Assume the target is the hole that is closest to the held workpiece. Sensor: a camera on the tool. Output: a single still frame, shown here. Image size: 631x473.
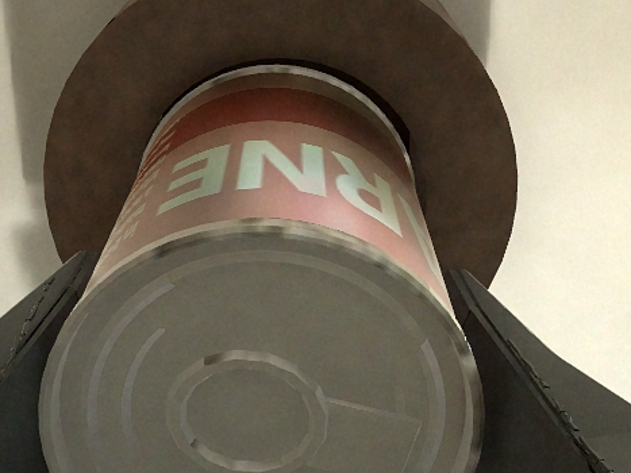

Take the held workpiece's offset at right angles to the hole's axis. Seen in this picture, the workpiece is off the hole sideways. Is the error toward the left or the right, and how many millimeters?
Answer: Toward the left, 0.9 mm
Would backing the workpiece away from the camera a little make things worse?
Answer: No
